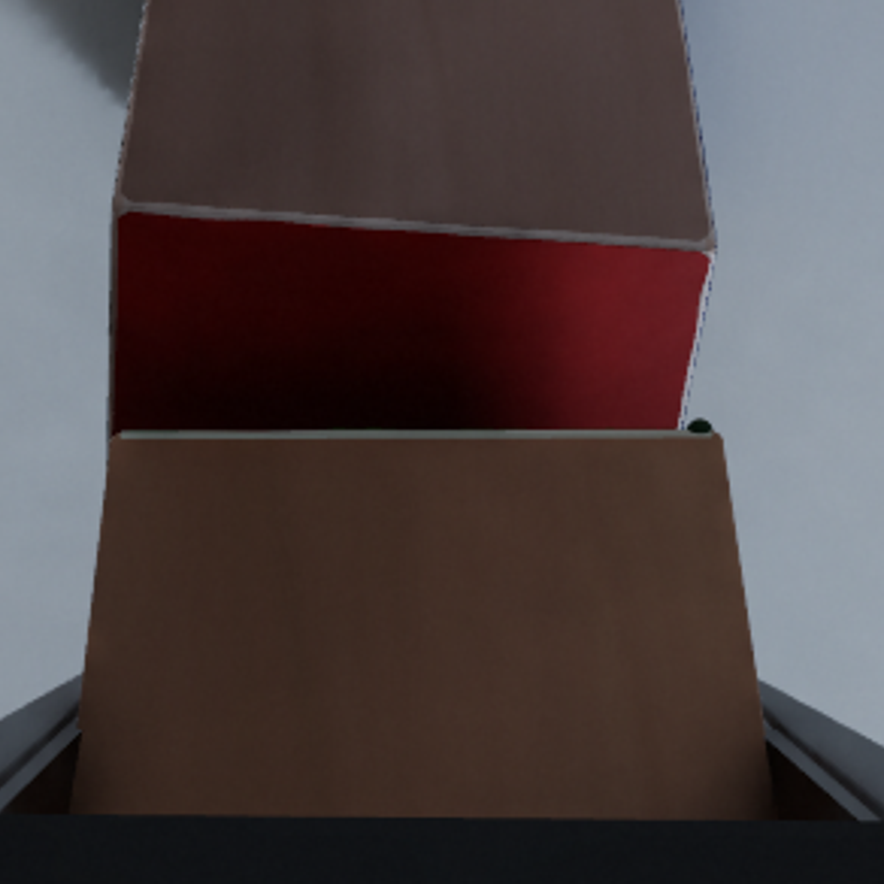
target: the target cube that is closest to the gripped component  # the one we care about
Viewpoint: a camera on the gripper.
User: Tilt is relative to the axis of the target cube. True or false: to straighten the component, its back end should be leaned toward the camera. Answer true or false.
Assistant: true
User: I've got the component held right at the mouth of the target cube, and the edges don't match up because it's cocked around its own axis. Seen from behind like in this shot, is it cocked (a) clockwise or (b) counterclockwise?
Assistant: b
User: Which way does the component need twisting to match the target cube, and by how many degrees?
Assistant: Clockwise, 5°
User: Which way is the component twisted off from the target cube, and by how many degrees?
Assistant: Counterclockwise, 5°
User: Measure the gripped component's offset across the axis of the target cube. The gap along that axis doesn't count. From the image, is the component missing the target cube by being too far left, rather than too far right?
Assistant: No
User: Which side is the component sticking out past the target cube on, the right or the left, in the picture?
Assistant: right
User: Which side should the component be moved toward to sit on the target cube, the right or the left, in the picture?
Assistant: left
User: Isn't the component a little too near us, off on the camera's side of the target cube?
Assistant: No
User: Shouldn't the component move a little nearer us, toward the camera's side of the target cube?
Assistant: Yes
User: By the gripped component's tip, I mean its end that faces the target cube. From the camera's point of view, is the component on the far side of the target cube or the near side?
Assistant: The far side
